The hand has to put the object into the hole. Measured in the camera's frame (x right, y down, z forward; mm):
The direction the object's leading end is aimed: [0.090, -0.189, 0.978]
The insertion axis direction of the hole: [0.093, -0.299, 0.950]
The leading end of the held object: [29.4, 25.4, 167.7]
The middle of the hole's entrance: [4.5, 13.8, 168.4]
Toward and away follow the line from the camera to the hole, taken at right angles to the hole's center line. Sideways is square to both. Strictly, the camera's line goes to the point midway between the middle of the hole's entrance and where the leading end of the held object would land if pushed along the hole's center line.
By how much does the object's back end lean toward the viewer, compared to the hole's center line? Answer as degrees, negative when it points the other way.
7
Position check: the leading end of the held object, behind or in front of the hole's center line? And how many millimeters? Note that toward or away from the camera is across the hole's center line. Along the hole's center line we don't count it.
11.8 mm behind
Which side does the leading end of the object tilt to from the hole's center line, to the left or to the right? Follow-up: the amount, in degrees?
0°
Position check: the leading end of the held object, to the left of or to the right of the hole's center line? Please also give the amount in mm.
24.7 mm right
